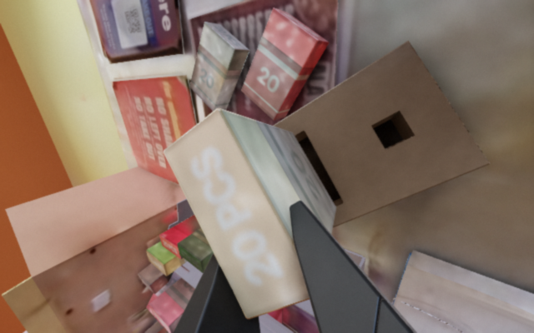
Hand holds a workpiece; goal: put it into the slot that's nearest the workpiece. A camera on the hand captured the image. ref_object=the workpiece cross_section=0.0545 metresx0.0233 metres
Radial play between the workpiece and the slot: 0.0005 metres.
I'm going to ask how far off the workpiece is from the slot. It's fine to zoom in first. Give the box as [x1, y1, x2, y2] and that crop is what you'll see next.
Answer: [190, 80, 360, 250]
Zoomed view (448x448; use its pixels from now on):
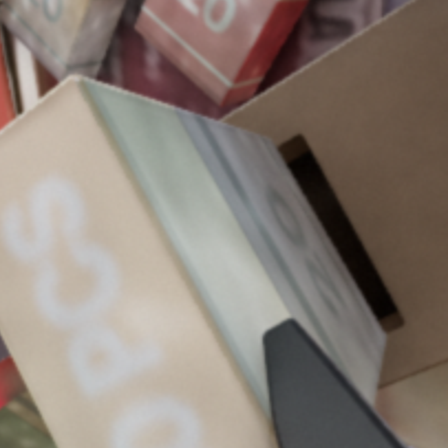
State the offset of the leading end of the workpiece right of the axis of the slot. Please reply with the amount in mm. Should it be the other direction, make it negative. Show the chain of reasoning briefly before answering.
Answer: Leading end at (285, 258), slot at (310, 247)
Gap along the axis ≈ 14.0 mm
Pushed straight in, it lands at (297, 254)
Its miss has a component of 13.1 px left
Scale that way ≈ 3.81 px/mm
Offset = 13.1 / 3.81 = 3.4 mm
Answer: -3.4
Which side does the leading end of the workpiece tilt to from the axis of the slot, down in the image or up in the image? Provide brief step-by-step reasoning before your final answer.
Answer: Leading end at (285, 258)
50 mm back along its center line: (219, 296)
If it were straight, that would be at (216, 282)
The difference has a component of 13.1 px down in the image
At about 6.24 px/mm, that's 13.1 / 6.24 = 2.1 mm
Its tail end leans asin(2.1 / 50) = 2° that way, so its leading end points up in the image
Answer: Up
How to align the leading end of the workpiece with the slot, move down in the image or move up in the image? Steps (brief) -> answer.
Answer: Leading end at (285, 258), slot at (310, 247)
Gap along the axis ≈ 14.0 mm
Pushed straight in, it lands at (297, 254)
Its miss has a component of 7.4 px down in the image
Scale that way ≈ 3.8 px/mm
Offset = 7.4 / 3.8 = 1.9 mm
Answer: Up
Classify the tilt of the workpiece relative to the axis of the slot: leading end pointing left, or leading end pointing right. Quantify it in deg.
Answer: Left, 1 degree
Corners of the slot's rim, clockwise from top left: (223, 178), (301, 132), (406, 325), (318, 363)
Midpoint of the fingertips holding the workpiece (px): (198, 403)
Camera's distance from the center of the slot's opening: 15.3 cm
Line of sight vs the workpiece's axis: 14 degrees
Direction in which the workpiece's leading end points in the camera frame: [0.34, -0.07, 0.94]
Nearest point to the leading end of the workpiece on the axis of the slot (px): (299, 251)
